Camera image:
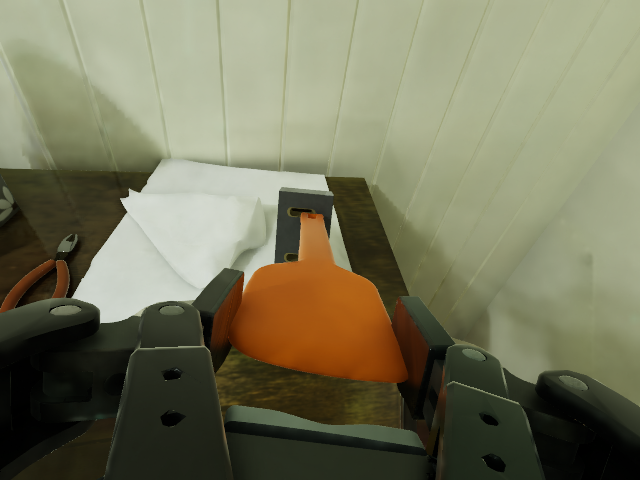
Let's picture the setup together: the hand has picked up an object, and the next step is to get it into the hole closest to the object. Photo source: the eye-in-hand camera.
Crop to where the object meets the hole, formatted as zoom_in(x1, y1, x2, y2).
zoom_in(260, 170, 360, 270)
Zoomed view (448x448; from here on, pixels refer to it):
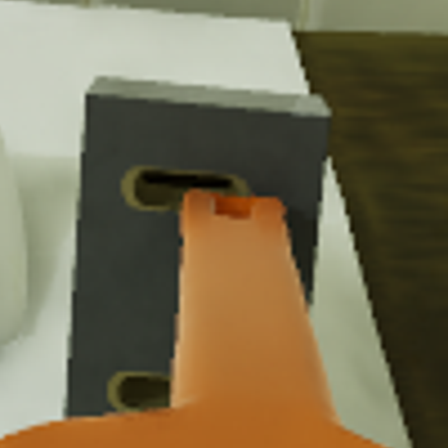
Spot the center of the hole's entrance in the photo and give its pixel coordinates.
(185, 192)
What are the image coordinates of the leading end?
(233, 207)
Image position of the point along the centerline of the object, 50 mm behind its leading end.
(236, 252)
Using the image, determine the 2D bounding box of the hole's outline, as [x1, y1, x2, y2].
[132, 170, 238, 212]
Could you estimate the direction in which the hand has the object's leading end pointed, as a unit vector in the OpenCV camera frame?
[-0.03, -0.24, 0.97]
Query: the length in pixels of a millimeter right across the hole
4.6
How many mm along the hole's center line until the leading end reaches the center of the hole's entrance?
Hard to tell when looking along the axis: roughly 0 to 30 mm. A look from the side would settle it.
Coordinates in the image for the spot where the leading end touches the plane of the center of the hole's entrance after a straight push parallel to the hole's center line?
(233, 205)
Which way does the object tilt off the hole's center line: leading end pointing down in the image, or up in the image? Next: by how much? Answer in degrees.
Down, 0.8°
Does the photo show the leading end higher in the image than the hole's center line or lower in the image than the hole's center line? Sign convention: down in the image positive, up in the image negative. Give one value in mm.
3
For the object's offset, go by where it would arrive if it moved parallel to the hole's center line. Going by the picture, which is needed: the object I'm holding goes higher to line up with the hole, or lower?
higher
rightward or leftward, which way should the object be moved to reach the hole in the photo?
leftward
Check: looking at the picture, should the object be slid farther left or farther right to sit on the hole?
Farther left
